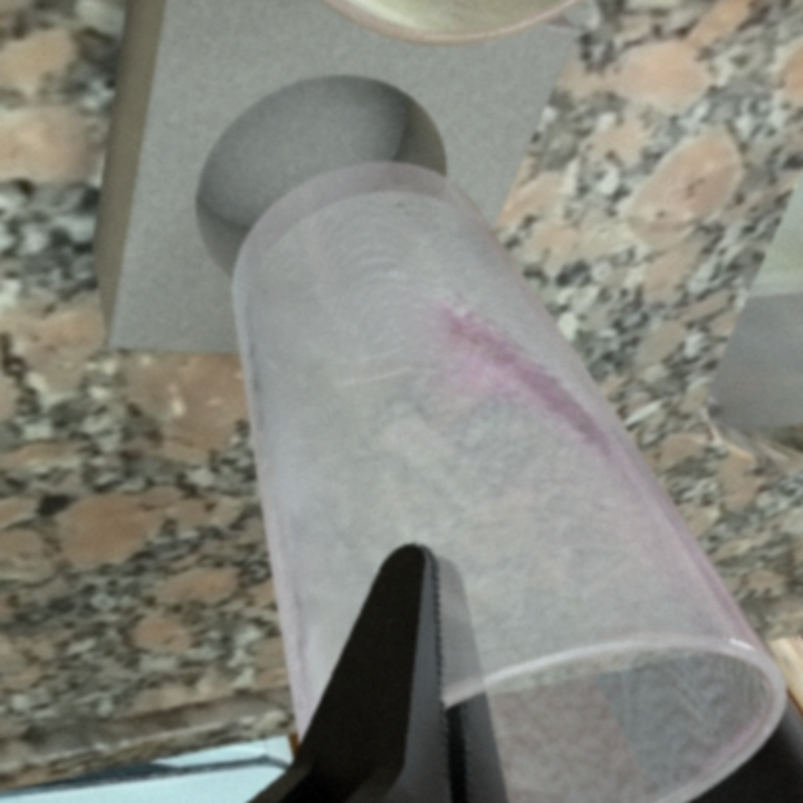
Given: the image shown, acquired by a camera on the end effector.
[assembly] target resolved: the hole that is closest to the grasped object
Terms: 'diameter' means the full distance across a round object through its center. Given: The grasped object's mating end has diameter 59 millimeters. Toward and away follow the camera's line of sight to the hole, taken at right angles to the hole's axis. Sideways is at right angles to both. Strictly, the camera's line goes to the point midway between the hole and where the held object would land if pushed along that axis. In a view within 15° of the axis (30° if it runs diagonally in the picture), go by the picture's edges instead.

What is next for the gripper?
Tilt the grasped object's tail end 3 degrees to the right, pivoting on its leading end. Move the grasped object 2.6 mm away from the viewer. Then guide it straight in.

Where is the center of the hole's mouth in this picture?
(323, 197)

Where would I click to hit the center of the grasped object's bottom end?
(358, 268)

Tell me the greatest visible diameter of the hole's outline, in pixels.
260 px

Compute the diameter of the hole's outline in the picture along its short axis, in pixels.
214 px

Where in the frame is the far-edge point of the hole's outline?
(365, 286)

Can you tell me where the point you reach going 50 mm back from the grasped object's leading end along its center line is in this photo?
(424, 440)

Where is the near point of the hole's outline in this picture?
(274, 91)

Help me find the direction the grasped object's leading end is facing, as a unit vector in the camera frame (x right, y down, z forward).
[-0.20, -0.70, 0.69]

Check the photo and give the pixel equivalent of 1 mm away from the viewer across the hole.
3.5

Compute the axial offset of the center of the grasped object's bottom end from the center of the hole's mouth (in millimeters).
32.6 mm

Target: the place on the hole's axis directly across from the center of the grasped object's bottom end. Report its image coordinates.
(361, 277)

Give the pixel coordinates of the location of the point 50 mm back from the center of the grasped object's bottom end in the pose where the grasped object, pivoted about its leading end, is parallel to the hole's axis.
(435, 431)

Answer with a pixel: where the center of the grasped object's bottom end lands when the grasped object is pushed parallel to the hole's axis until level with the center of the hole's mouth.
(321, 188)
